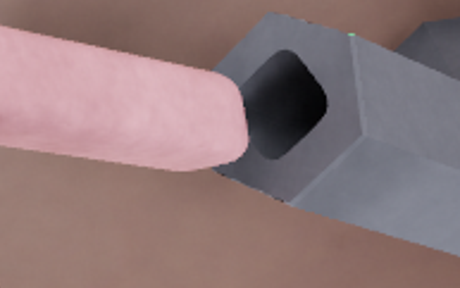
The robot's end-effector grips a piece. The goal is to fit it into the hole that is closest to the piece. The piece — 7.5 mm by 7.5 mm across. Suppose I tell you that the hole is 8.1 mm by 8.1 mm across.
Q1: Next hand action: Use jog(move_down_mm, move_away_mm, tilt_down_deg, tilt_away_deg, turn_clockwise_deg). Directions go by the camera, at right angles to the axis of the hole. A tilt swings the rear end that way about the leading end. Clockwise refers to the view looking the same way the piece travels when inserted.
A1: jog(-3.5, -0.3, -5, 5, -29)
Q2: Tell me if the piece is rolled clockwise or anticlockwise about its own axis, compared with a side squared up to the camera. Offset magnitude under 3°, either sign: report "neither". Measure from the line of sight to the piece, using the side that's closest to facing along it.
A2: Anticlockwise
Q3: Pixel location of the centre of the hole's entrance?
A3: (278, 104)
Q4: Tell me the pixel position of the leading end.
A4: (218, 126)
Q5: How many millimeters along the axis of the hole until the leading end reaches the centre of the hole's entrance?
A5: 6.0 mm
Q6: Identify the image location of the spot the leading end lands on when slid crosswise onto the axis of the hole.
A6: (235, 88)
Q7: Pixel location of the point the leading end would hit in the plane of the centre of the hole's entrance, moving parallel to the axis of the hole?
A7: (262, 140)
